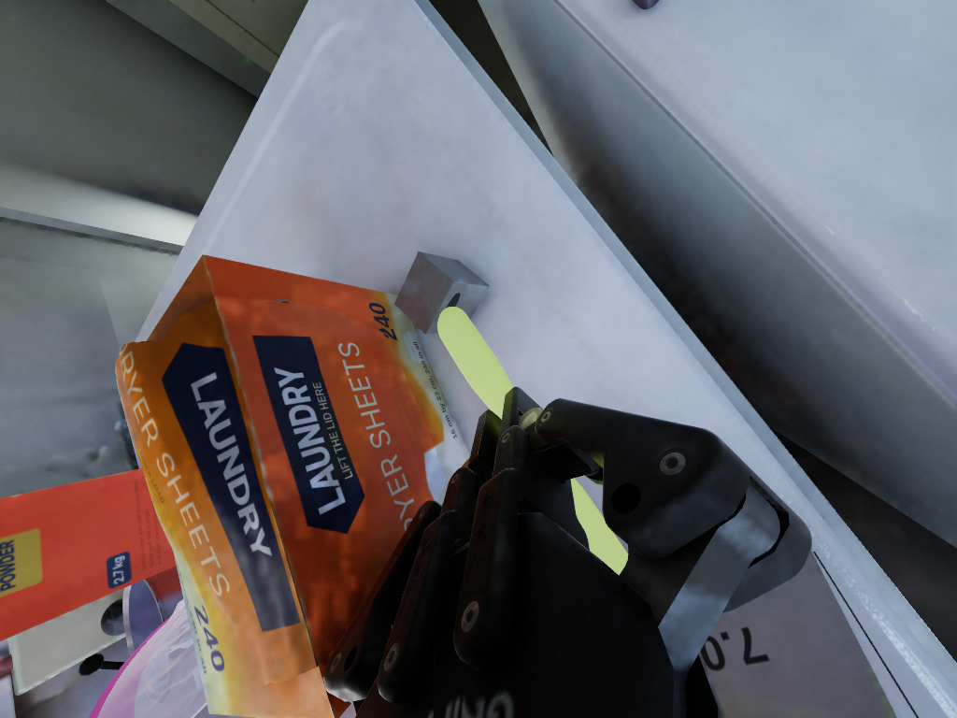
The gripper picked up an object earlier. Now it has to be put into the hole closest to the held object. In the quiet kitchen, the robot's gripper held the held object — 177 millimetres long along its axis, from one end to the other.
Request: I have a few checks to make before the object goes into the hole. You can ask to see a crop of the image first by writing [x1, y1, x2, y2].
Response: [350, 250, 550, 450]
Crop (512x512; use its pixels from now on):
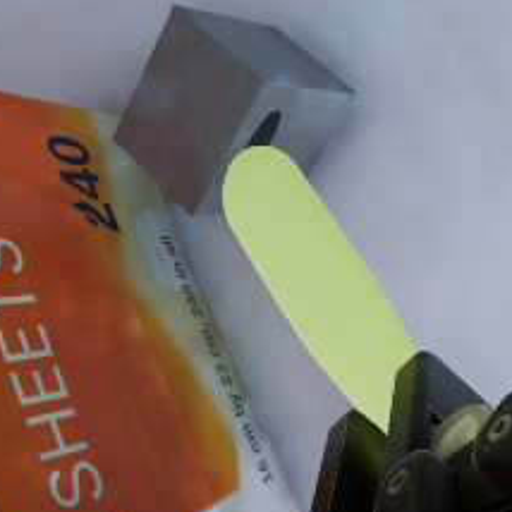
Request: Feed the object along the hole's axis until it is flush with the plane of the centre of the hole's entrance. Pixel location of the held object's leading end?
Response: (232, 152)
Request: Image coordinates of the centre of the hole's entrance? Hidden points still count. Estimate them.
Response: (253, 152)
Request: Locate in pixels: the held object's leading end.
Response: (237, 157)
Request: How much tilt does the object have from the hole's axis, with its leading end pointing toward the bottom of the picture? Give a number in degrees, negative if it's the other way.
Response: -13
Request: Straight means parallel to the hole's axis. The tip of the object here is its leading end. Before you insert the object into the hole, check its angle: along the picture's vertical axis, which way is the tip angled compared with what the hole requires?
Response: Up
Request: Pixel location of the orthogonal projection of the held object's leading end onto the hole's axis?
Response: (258, 156)
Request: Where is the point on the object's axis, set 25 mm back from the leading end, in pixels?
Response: (294, 245)
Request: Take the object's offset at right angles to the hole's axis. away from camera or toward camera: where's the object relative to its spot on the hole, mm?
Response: toward camera, 6.9 mm
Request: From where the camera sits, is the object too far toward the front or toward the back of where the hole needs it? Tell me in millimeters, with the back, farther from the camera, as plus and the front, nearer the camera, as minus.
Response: -6.9 mm
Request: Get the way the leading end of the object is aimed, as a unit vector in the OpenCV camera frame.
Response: [-0.52, -0.80, 0.31]
